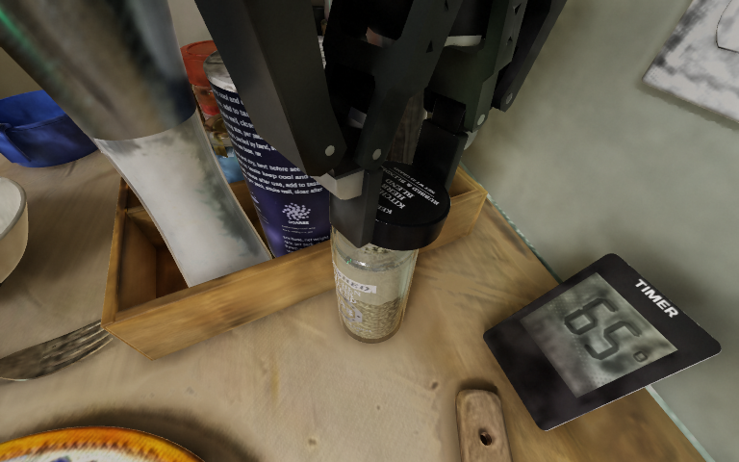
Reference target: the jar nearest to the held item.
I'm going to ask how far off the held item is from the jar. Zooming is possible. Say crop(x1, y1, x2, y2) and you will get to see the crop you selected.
crop(300, 120, 520, 340)
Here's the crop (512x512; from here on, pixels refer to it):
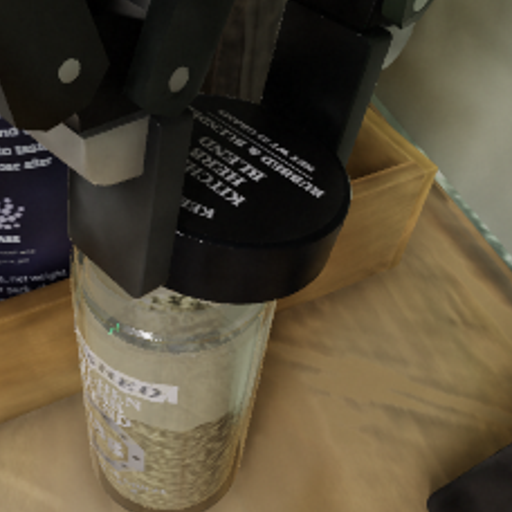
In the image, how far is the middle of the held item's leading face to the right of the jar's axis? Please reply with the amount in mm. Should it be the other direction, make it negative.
7.7
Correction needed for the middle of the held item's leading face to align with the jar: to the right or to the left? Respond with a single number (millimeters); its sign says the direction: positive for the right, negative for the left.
-7.7
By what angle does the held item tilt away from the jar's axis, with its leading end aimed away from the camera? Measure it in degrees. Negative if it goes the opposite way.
-3
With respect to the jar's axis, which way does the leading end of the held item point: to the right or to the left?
left
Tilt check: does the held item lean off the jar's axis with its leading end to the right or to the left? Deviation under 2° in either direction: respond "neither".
left
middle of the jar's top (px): (176, 233)
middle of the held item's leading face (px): (215, 215)
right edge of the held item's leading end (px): (330, 236)
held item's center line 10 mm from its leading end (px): (225, 178)
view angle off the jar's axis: 45°
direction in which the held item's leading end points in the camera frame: [-0.15, 0.70, 0.70]
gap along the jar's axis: 5.4 mm
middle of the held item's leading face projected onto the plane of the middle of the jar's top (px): (213, 233)
